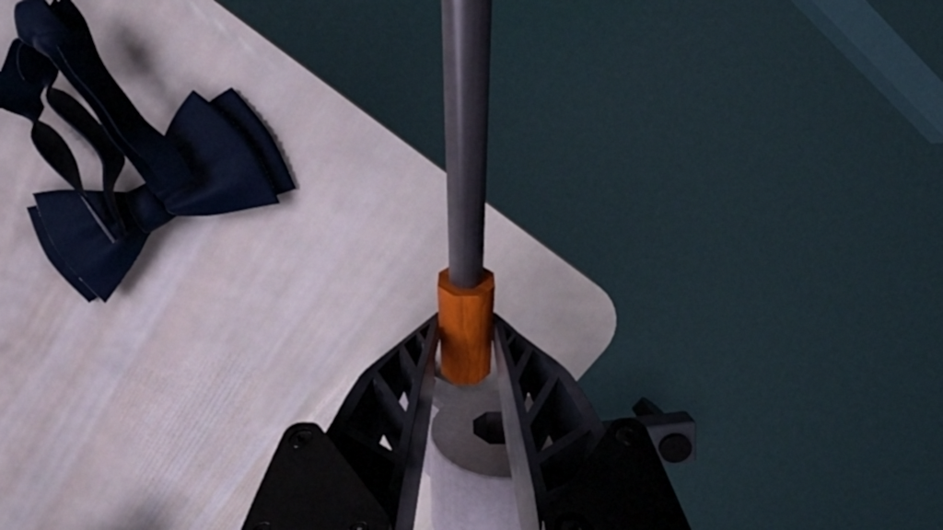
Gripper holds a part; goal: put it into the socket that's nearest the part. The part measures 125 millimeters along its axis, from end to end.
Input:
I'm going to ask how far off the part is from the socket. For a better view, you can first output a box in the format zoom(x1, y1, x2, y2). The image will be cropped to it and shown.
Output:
zoom(260, 180, 600, 520)
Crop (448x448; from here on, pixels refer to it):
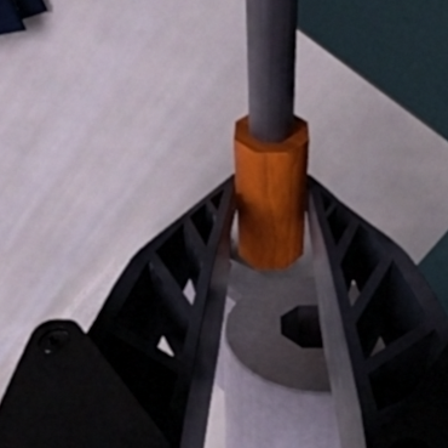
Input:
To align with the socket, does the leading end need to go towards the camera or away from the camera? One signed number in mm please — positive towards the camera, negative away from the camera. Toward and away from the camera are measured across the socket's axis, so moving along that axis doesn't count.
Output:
-4
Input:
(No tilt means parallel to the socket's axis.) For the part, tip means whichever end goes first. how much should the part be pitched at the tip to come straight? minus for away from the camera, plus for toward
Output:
+20°
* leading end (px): (271, 245)
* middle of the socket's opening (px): (314, 325)
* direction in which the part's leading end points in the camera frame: [-0.01, 0.82, 0.58]
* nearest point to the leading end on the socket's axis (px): (317, 239)
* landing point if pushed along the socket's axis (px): (269, 332)
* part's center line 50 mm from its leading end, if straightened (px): (274, 60)
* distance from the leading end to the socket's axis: 13 mm
